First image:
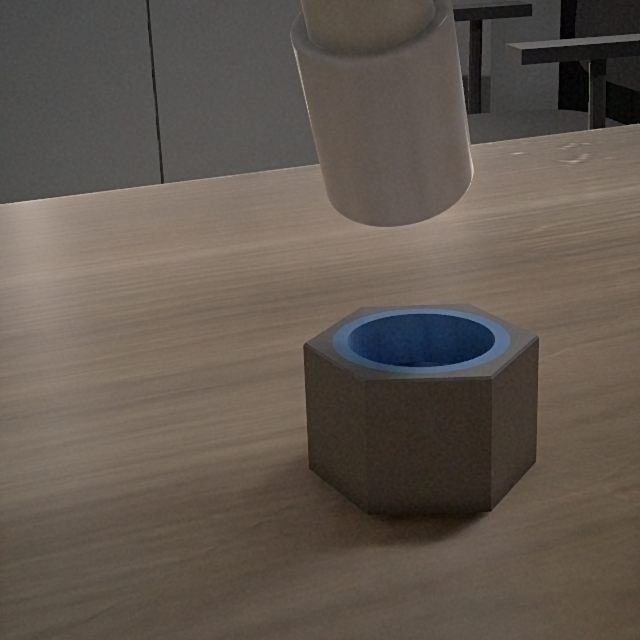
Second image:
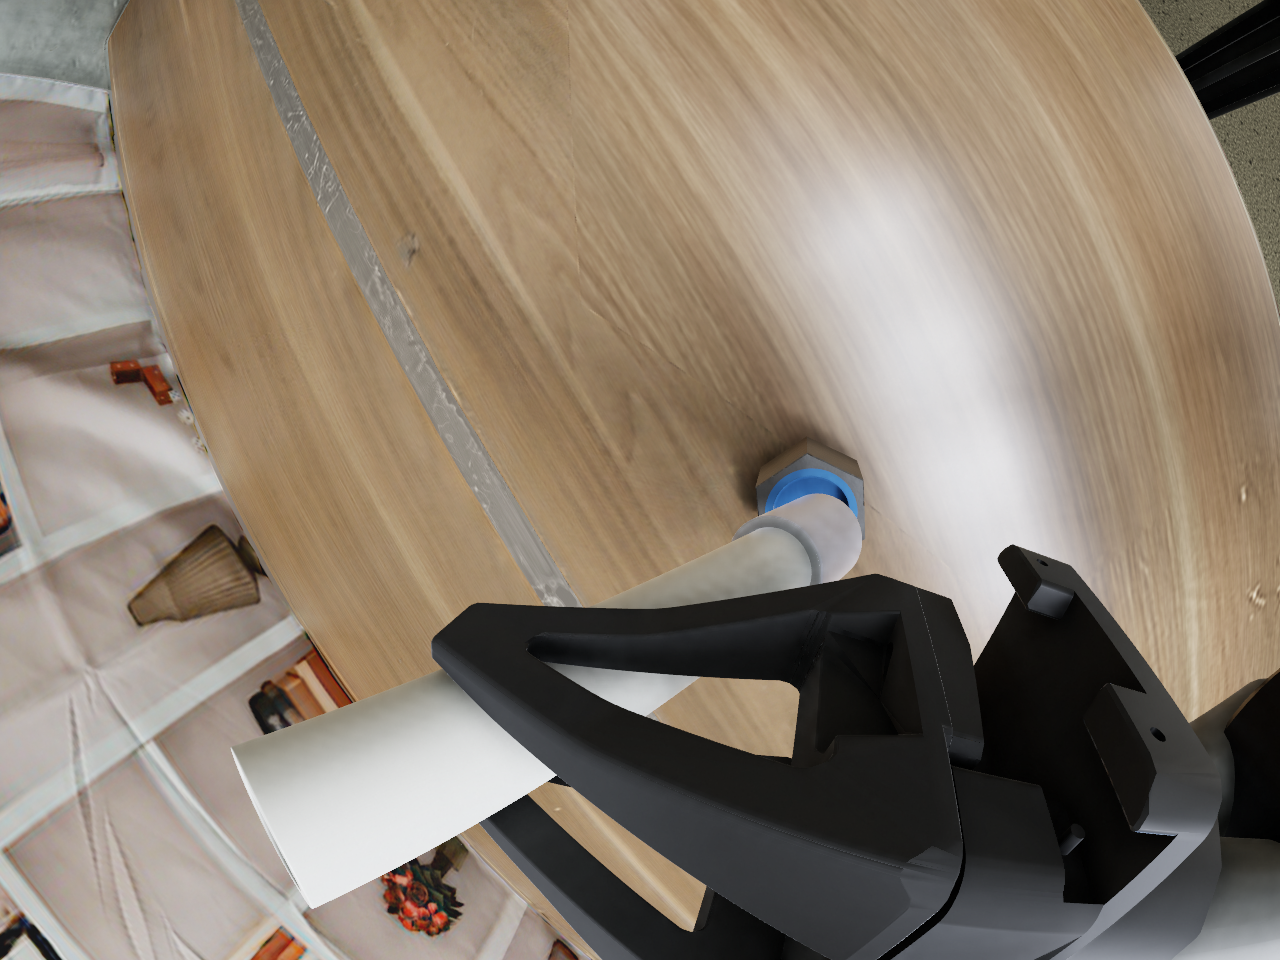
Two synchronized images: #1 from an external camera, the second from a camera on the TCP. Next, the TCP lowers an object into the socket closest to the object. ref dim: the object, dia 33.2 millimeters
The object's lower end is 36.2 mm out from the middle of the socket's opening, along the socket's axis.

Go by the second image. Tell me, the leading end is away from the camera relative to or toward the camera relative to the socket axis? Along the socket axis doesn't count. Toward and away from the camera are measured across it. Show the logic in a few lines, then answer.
The second image: leading end at (821, 536), socket at (811, 513)
The first image: leading end at (400, 183), socket at (420, 338)
Let g be the gap along the axis, d the offset away from the second image's camera, and s the offset to the right in the second image
s ≈ 3.7 mm
In the second image it looks 8.6 mm out along the axis: 0.35 g + 0.94 d - 0.02 s = 8.6
In the first image it looks 35.0 mm out along the axis: 0.93 g + 0.02 d + 0.36 s = 35.0
Solving: g = 36.3 mm, d = -4.3 mm
Final answer: toward

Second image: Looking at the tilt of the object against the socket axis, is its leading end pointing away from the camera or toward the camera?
away

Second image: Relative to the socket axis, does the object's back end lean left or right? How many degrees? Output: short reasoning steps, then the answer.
Leading end at (821, 536)
50 mm back along its center line: (760, 575)
If it were straight, that would be at (823, 602)
The difference has a component of 63.1 px left
At about 3.36 px/mm, that's 63.1 / 3.36 = 18.8 mm
Its back end leans asin(18.8 / 50) = 22° that way, so its leading end points right
Final answer: left, 22°
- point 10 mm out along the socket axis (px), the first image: (420, 298)
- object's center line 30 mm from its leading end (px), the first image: (379, 68)
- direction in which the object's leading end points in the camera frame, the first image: [0.19, 0.72, 0.66]
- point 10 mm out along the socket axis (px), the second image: (811, 522)
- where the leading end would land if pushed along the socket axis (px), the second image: (819, 504)
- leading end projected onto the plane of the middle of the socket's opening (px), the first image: (402, 333)

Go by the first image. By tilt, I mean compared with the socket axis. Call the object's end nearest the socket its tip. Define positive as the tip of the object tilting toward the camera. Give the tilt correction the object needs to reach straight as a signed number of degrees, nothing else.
23
